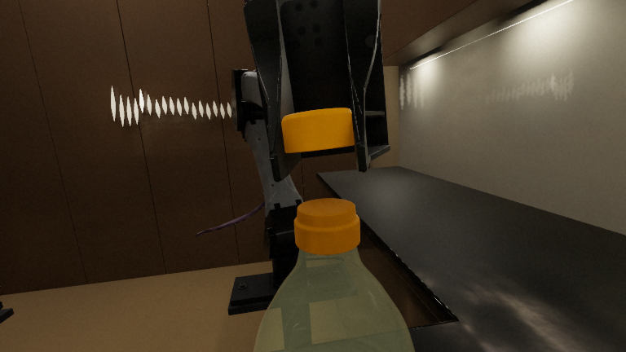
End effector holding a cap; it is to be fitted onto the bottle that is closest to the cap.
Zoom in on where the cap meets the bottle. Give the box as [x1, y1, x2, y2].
[250, 90, 410, 250]
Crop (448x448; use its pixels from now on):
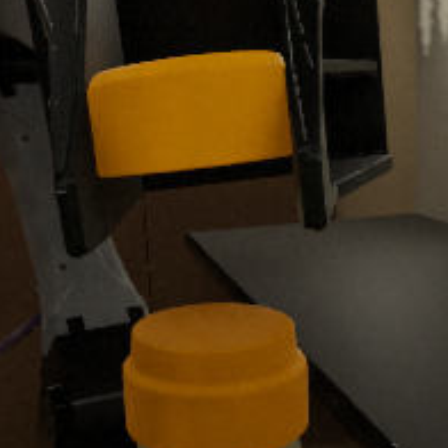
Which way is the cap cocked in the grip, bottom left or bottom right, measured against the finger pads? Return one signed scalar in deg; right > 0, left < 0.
0
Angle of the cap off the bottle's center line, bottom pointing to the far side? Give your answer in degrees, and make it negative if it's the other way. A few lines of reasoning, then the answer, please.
If it were straight, the cap would be seen about 85° from end-on
It's seen about 88° from end-on
Its top leans 88 - 85 = 3° to the far side, so its bottom points to the near side
So: -3
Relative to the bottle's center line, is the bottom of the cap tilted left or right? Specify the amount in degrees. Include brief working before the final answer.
Bottom at (197, 164)
10 mm back along its center line: (190, 103)
If it were straight, that would be at (193, 103)
The difference has a component of 3.6 px left
At about 6.16 px/mm, that's 3.6 / 6.16 = 0.6 mm
Its top leans asin(0.6 / 10) = 3° that way, so its bottom points right
So: Right, 3 degrees
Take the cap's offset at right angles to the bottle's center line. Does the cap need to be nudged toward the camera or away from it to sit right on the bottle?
Toward it
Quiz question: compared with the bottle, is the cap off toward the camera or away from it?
Away from it
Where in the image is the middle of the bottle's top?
(211, 323)
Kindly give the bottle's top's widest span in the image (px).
162 px
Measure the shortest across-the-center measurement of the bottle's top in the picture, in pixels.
48 px
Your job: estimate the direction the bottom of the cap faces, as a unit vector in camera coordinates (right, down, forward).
[0.12, 0.98, 0.13]
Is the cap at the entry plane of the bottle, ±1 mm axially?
No
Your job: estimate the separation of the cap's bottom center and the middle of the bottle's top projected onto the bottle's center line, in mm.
26.4 mm
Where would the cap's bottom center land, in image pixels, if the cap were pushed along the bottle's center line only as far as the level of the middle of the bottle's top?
(206, 318)
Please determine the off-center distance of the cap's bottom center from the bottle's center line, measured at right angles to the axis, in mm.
3.5 mm
